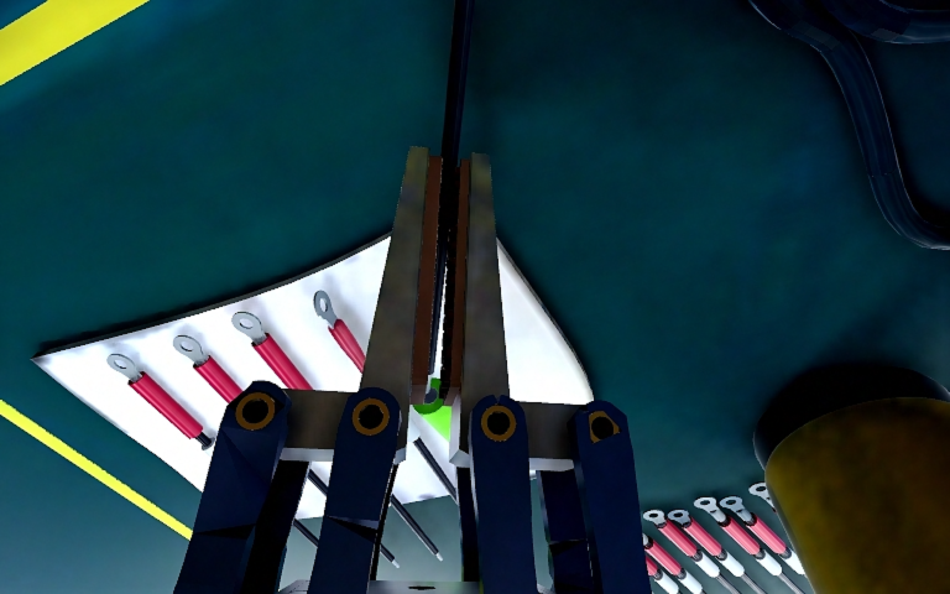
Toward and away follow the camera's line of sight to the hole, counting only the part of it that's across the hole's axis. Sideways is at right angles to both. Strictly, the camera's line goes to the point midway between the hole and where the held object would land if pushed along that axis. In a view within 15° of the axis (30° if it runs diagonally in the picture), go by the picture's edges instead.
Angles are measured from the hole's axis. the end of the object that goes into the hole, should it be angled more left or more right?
right
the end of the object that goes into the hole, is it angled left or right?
left
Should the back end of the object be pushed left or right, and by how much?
Left, 29°
